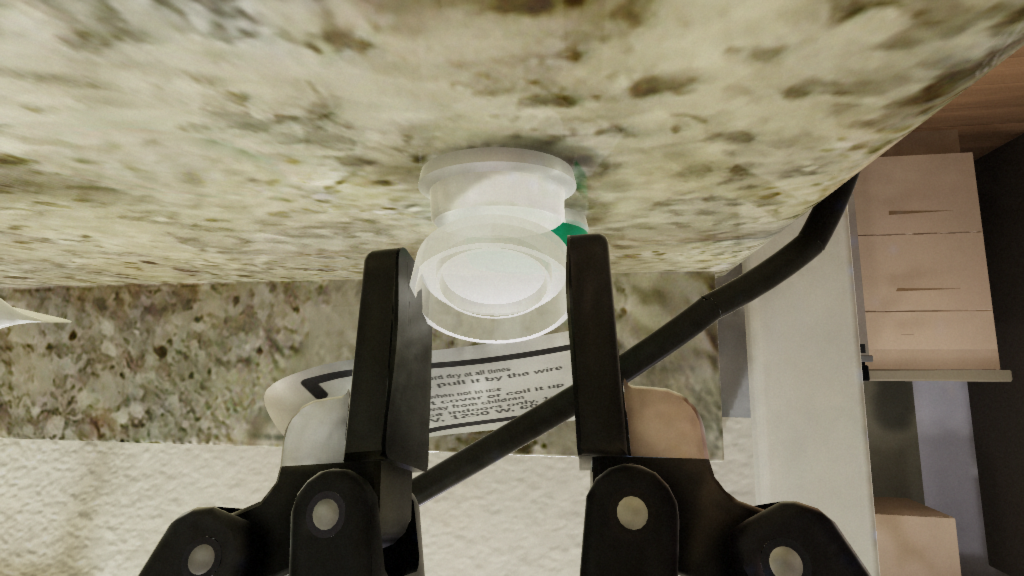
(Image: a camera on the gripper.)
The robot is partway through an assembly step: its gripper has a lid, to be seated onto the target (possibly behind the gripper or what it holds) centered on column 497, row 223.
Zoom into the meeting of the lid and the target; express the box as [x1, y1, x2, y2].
[330, 100, 620, 390]
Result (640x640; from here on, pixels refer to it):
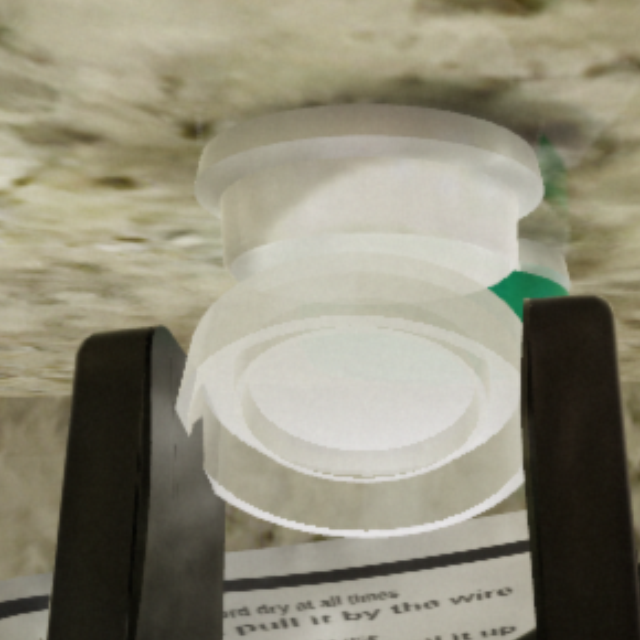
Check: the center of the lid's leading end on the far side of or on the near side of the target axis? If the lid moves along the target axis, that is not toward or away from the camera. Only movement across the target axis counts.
near side
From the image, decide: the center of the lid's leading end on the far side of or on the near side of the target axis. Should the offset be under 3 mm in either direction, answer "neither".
neither
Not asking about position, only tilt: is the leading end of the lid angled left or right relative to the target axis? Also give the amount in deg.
right, 1 degree
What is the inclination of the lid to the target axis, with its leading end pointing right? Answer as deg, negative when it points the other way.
+1
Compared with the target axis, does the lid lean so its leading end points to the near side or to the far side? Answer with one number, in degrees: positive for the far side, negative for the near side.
+28
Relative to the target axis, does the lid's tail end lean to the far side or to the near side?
near side
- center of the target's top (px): [369, 272]
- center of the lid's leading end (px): [362, 374]
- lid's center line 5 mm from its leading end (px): [360, 419]
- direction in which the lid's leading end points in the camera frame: [0.01, -0.81, 0.59]
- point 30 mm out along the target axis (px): [366, 600]
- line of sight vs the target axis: 75 degrees
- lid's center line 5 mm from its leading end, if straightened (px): [361, 429]
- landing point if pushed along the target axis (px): [363, 265]
